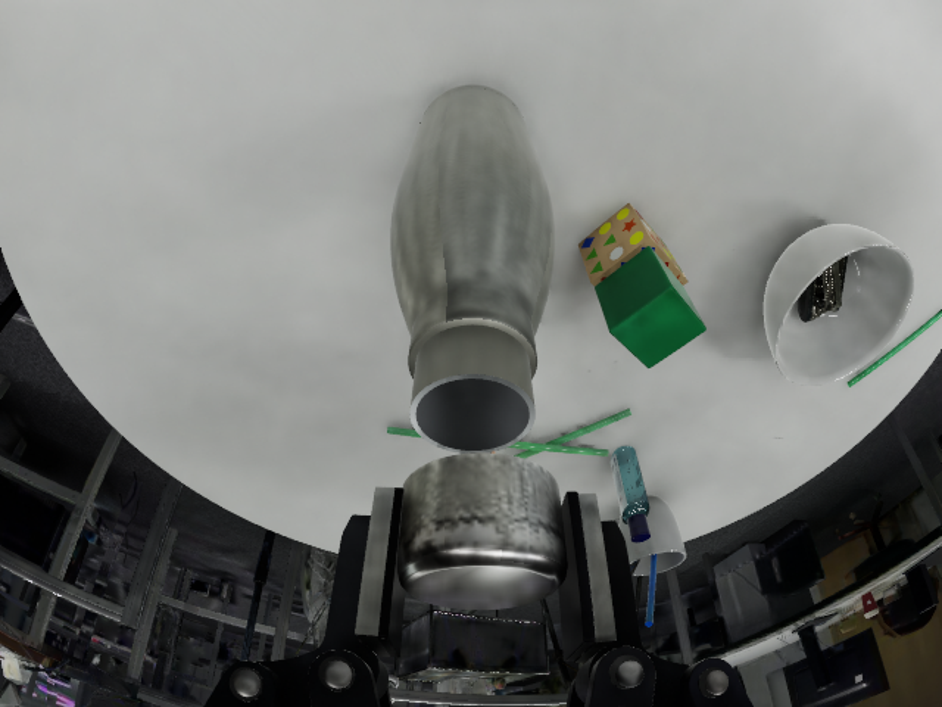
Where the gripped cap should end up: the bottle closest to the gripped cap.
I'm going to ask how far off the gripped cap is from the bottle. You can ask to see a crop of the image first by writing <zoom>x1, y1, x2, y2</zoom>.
<zoom>370, 350, 700, 680</zoom>
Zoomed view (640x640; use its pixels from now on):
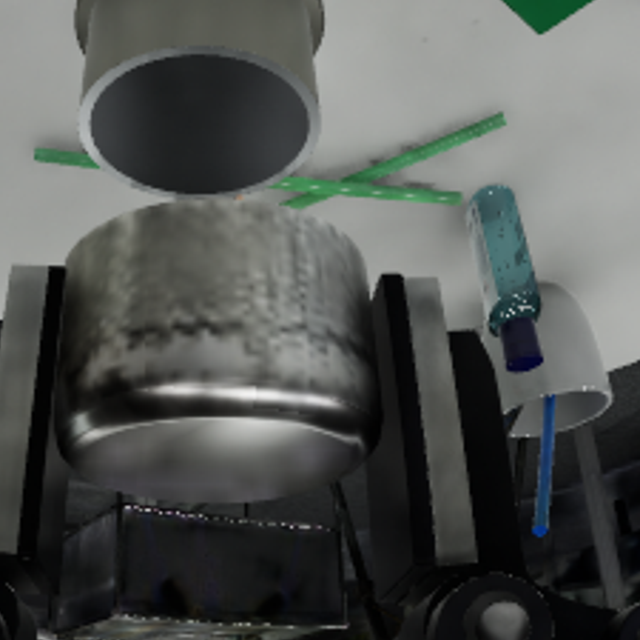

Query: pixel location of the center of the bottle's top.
(199, 131)

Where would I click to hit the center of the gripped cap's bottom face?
(214, 275)

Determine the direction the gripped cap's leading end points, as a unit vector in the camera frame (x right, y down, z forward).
[0.00, -0.68, 0.73]

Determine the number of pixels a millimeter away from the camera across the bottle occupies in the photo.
4.8

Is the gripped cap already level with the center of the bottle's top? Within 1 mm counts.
No

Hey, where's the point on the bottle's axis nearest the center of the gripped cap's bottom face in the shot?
(199, 230)

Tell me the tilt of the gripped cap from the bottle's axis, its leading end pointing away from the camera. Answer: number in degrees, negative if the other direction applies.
0

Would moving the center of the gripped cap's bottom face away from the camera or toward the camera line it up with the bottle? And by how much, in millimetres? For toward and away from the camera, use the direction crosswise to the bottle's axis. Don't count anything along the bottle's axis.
Toward, 10.8 mm

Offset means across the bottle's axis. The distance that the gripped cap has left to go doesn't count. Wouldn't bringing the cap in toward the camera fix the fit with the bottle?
Yes
